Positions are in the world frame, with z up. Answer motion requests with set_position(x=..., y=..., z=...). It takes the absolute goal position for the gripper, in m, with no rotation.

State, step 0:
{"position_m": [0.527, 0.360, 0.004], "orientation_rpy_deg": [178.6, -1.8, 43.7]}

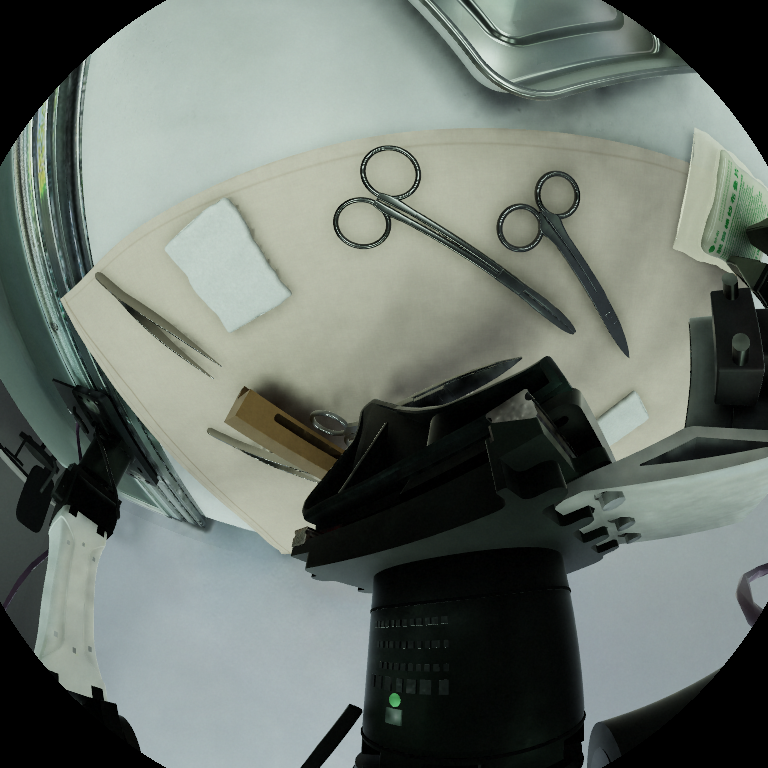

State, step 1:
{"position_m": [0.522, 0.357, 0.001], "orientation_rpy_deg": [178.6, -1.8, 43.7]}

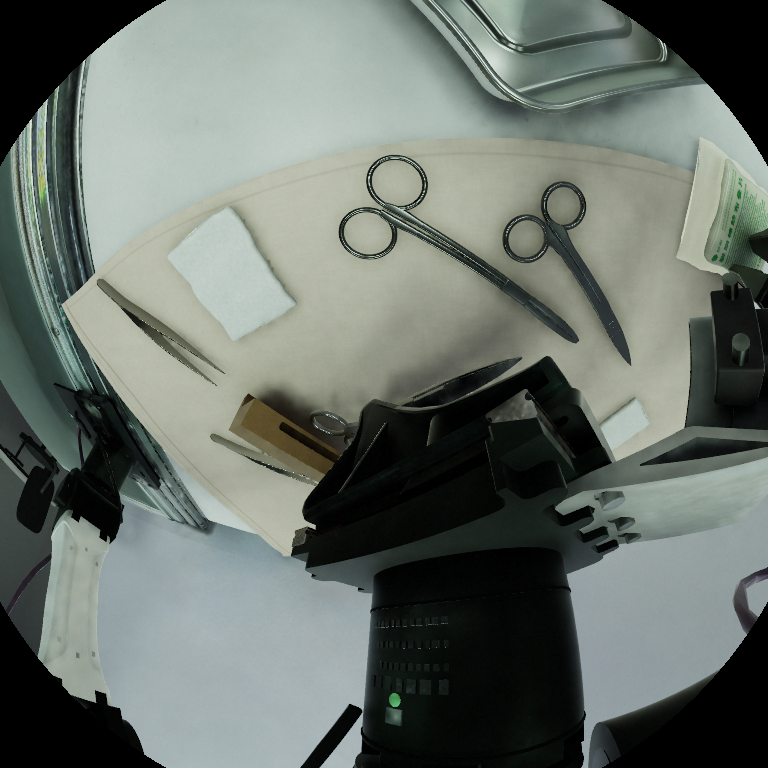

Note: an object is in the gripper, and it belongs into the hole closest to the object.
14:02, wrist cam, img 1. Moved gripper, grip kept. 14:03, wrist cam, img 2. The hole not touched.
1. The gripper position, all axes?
[0.522, 0.357, 0.001]

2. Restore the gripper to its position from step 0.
set_position(x=0.527, y=0.360, z=0.004)
